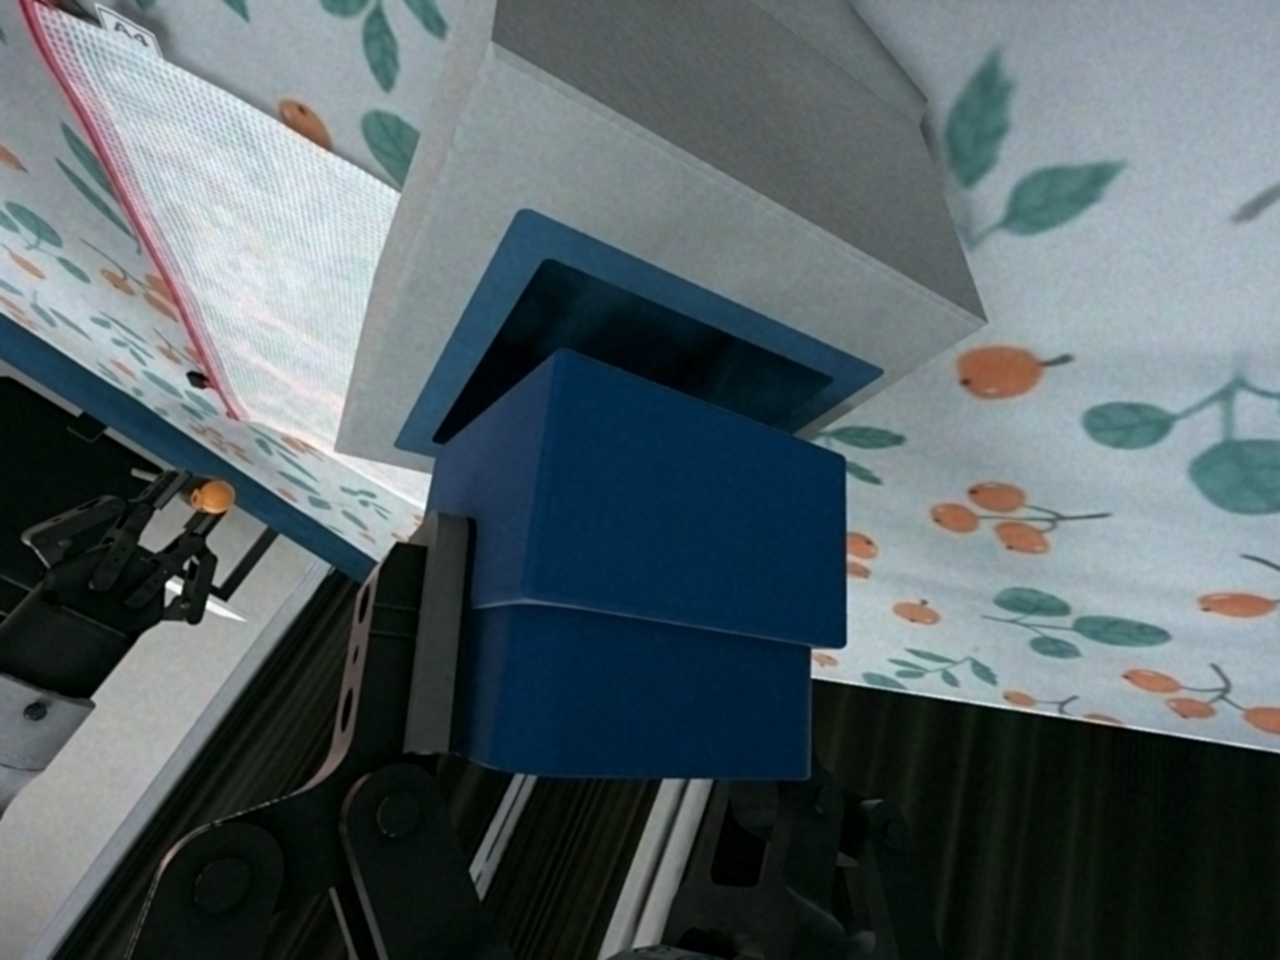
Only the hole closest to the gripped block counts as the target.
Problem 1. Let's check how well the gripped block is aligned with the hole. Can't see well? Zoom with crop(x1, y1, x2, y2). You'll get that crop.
crop(240, 120, 980, 860)
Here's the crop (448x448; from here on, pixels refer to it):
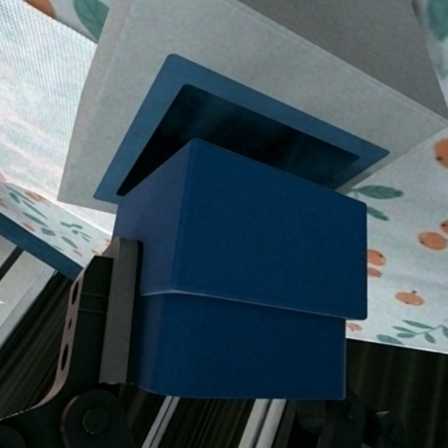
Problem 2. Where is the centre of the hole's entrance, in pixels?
(230, 177)
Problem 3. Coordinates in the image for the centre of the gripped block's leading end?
(234, 200)
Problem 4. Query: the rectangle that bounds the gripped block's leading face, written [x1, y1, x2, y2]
[118, 134, 369, 235]
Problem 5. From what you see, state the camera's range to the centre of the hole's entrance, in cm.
14.1 cm
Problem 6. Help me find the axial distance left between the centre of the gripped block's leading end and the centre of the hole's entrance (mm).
9
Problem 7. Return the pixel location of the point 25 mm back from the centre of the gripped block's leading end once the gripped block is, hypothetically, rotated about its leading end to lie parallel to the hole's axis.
(235, 268)
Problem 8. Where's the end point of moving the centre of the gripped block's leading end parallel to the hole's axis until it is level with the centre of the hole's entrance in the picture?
(234, 178)
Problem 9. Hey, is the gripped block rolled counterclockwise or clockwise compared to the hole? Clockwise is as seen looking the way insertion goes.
Clockwise
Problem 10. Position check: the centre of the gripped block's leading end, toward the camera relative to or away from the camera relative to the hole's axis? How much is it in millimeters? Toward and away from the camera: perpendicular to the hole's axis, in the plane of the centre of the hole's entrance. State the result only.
1 mm away
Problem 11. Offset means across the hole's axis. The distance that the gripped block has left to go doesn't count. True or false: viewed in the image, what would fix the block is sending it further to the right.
False
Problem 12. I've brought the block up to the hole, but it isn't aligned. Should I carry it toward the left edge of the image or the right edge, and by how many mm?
The left edge, 1 mm
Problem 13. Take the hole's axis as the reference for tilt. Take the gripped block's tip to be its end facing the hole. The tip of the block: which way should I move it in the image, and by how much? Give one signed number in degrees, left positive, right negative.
6°
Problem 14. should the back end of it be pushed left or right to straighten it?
right
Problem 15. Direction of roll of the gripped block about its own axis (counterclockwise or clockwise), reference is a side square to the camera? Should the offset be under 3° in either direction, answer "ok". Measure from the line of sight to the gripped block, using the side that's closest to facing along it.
Clockwise
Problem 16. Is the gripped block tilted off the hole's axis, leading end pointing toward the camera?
Yes
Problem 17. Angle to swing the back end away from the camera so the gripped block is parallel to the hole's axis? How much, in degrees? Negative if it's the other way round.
-10
